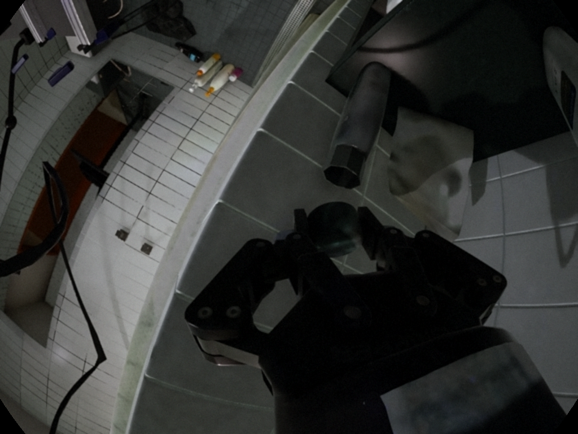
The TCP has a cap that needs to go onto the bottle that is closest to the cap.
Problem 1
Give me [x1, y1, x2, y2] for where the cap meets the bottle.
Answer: [280, 160, 400, 280]
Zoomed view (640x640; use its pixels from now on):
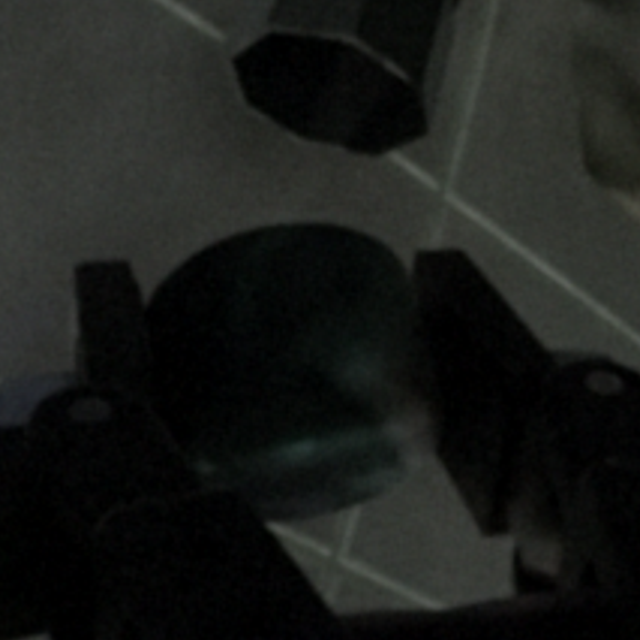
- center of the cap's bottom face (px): [276, 303]
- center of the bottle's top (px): [326, 95]
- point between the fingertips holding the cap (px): [269, 315]
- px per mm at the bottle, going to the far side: 3.8
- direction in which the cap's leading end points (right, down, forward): [-0.05, -0.81, 0.58]
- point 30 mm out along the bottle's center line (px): [265, 280]
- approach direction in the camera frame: [0.36, -0.88, 0.32]
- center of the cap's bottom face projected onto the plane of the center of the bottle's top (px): [341, 99]
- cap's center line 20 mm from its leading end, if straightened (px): [227, 444]
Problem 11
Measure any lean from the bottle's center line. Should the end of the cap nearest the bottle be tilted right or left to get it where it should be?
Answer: right
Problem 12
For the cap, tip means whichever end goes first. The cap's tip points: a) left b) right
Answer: a
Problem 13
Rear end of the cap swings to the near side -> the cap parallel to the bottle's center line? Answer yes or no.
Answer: no
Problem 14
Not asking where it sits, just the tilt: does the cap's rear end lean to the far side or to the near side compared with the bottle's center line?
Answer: near side
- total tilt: 28 degrees
